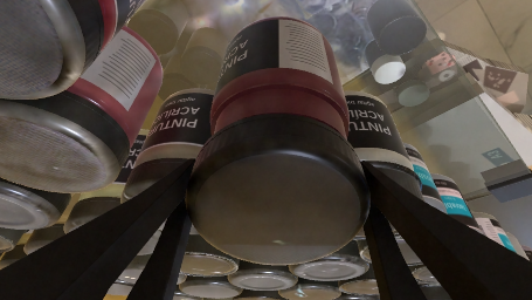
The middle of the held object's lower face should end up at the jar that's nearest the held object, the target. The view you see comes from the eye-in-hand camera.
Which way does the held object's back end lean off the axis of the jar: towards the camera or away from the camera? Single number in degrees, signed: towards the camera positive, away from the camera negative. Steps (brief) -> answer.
If it were straight, the held object would be seen about 62° from end-on
It's seen about 47° from end-on
Its back end leans 62 - 47 = 15° towards the camera, so its leading end points away from the camera
Answer: +15
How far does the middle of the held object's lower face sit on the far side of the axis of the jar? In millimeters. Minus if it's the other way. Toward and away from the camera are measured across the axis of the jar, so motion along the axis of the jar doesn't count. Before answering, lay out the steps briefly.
Leading end at [277, 183], jar at [279, 159]
Gap along the axis ≈ 11.6 mm
Pushed straight on, it lands at [277, 159]
Its miss has a component of 0.4 px away from the camera
Scale that way ≈ 1.27 px/mm
Offset = 0.4 / 1.27 = 0.3 mm
Answer: +0.3
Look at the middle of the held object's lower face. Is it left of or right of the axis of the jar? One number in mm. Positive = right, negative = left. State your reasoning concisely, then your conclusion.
Leading end at [277, 183], jar at [279, 159]
Gap along the axis ≈ 11.6 mm
Pushed straight on, it lands at [277, 159]
Its miss has a component of 2.2 px left
Scale that way ≈ 2.24 px/mm
Offset = 2.2 / 2.24 = 1.0 mm
Answer: -1.0
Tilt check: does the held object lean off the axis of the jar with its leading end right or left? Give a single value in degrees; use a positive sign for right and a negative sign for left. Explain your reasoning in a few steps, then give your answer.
Leading end at [277, 183]
10 mm back along its center line: [277, 204]
If it were straight, that would be at [277, 207]
The difference has a component of 0.2 px right
At about 2.6 px/mm, that's 0.2 / 2.6 = 0.1 mm
Its back end leans asin(0.1 / 10) = 1° that way, so its leading end points left
Answer: -1
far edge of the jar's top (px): [279, 192]
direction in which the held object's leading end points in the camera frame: [0.02, -0.47, 0.88]
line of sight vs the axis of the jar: 57°
